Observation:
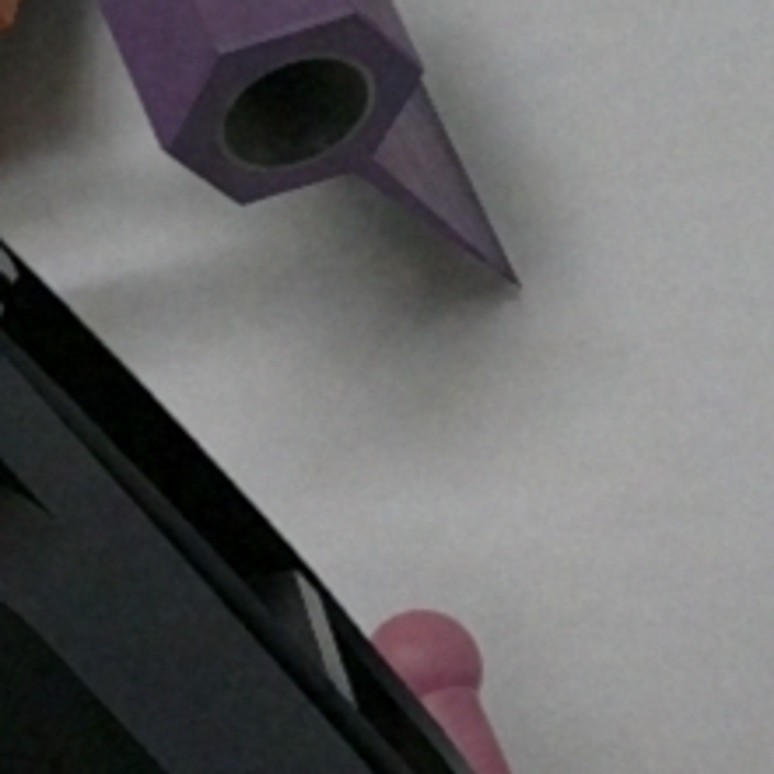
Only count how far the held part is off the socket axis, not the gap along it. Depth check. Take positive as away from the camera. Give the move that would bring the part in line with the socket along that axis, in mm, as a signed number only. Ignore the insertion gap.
-15.3
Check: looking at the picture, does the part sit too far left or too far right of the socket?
Too far left
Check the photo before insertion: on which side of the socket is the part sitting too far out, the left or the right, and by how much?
The left, 8.1 mm
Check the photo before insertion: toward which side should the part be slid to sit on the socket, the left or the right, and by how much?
The right, 8.1 mm
